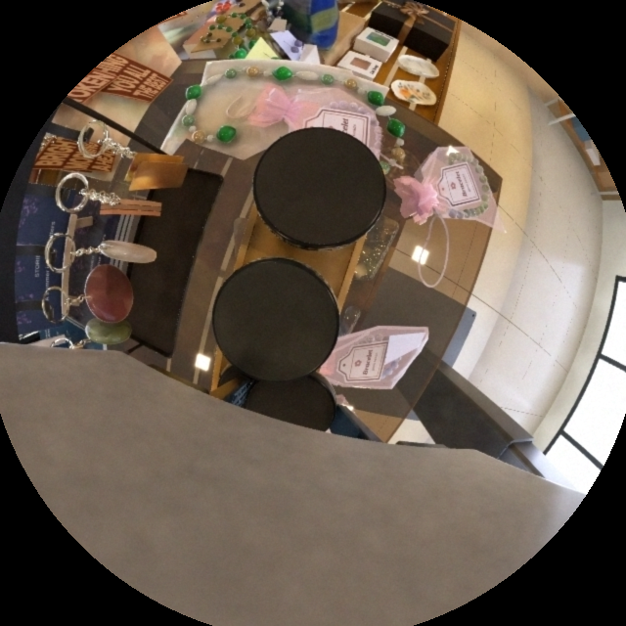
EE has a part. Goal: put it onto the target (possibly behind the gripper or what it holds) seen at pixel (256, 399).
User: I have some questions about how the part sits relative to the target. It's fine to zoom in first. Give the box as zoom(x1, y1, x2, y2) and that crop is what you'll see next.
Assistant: zoom(180, 290, 440, 550)
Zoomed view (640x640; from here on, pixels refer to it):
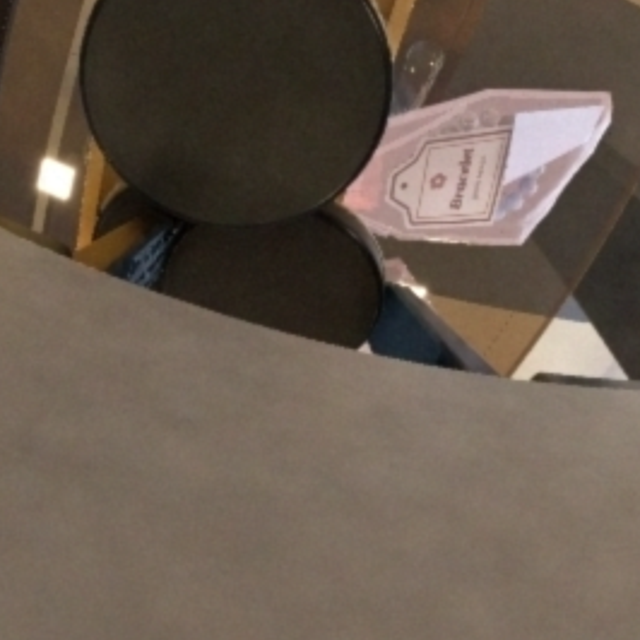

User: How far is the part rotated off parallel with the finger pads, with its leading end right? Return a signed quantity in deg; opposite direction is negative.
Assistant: 0

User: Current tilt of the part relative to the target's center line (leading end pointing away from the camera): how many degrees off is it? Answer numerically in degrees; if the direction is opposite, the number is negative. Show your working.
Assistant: Leading end at (273,279)
10 mm back along its center line: (270,299)
If it were straight, that would be at (272,300)
The difference has a component of 0.6 px closer to the camera
At about 2.65 px/mm, that's 0.6 / 2.65 = 0.2 mm
Its tail end leans asin(0.2 / 10) = 1° that way, so its leading end points farther from the camera
So: 1

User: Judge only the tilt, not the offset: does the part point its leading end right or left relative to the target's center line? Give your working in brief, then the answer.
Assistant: Leading end at (273,279)
10 mm back along its center line: (270,299)
If it were straight, that would be at (272,300)
The difference has a component of 2.5 px left
At about 3.48 px/mm, that's 2.5 / 3.48 = 0.7 mm
Its tail end leans asin(0.7 / 10) = 4° that way, so its leading end points right
So: right

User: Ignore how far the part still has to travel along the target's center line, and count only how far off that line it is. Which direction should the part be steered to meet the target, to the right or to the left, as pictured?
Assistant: It should be steered to the left.

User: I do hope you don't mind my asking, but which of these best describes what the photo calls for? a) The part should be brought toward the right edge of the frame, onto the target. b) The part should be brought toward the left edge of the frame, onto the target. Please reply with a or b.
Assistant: b

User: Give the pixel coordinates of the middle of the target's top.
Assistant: (188,270)

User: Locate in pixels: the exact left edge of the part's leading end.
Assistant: (165,254)

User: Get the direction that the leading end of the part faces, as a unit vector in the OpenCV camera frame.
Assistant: [0.01, -0.20, 0.98]

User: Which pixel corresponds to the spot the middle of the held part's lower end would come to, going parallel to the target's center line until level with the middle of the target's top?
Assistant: (274,272)

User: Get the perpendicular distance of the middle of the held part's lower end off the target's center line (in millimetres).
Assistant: 26.8 mm
